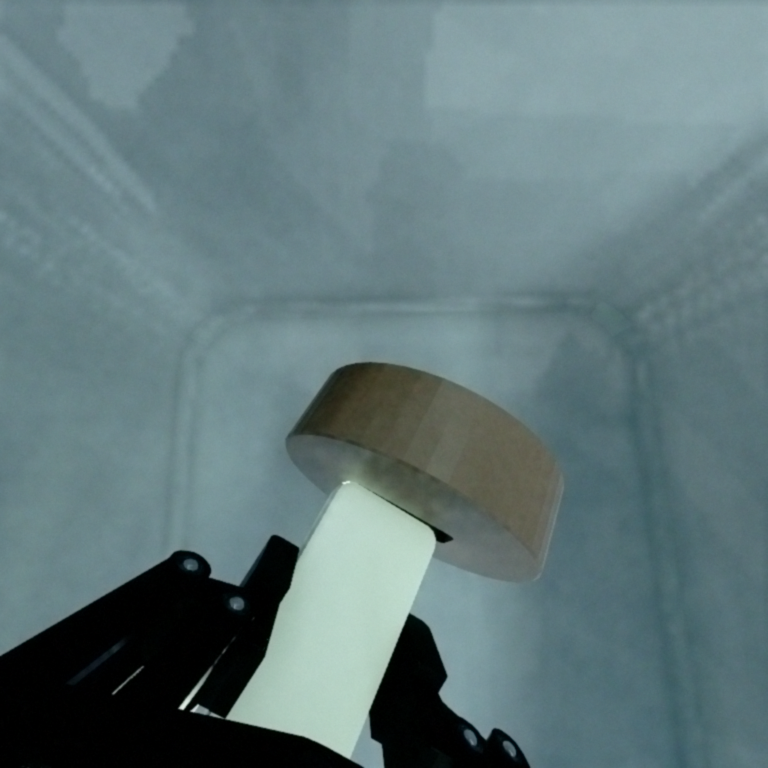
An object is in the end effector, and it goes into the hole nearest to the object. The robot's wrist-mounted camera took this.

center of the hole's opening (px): [399, 513]
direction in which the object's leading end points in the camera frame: [0.45, -0.76, 0.47]
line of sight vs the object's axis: 77 deg
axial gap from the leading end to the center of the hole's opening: 0.001 m
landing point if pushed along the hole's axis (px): [389, 503]
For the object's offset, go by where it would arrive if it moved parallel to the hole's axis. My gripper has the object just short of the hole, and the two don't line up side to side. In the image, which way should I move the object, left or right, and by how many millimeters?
Right, 4 mm
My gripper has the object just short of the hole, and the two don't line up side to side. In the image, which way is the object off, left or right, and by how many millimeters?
Left, 4 mm
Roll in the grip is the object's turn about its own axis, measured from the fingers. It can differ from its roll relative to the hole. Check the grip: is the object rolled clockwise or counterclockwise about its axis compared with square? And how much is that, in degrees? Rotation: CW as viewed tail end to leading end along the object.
counterclockwise, 3 deg
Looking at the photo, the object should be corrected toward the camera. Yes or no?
No
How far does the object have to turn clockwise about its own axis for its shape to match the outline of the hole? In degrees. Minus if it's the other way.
-8
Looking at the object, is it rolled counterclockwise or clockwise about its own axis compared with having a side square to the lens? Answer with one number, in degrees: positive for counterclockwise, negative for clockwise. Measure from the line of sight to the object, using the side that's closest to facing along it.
-12
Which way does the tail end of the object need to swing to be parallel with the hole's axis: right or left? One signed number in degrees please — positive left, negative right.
0
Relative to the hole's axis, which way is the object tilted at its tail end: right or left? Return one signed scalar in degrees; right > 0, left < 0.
0
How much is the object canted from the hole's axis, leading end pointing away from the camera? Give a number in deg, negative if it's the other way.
-1
